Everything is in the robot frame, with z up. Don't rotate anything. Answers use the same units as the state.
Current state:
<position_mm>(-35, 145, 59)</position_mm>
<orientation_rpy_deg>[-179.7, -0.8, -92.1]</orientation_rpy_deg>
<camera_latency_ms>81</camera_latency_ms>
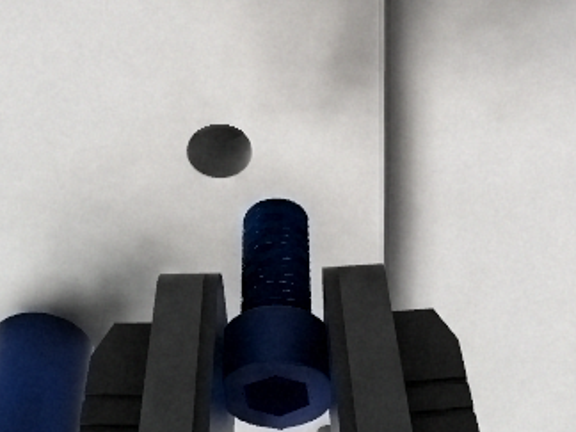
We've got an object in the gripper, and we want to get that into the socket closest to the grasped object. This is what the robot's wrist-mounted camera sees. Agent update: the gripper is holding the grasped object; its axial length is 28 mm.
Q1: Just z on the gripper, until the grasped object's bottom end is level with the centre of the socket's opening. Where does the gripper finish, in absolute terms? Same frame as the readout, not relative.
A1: (-35, 145, 44)
